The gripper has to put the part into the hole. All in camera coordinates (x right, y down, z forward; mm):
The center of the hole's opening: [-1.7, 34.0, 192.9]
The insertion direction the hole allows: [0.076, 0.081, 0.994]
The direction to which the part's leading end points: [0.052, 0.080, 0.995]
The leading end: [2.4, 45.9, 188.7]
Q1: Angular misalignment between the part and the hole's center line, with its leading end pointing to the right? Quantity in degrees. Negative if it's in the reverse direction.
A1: -1

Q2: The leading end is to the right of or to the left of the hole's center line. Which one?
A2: right

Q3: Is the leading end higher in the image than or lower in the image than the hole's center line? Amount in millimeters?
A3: lower, 12 mm

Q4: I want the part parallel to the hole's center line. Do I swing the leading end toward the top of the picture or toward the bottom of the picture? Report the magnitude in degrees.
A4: 0°
